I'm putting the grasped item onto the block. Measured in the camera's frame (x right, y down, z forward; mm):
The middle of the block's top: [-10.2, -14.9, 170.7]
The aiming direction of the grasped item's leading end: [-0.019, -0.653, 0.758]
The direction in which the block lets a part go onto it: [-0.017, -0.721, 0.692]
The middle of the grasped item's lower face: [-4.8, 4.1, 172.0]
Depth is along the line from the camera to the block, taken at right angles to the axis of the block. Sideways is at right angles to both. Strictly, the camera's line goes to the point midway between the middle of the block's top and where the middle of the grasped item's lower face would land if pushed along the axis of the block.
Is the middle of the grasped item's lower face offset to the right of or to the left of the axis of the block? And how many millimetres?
Right, 6 mm

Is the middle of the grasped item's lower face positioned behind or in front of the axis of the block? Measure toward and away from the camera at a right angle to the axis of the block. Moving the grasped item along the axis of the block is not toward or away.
Behind

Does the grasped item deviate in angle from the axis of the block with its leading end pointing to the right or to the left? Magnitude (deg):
0°

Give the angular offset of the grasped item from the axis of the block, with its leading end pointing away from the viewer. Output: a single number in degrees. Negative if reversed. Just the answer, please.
5
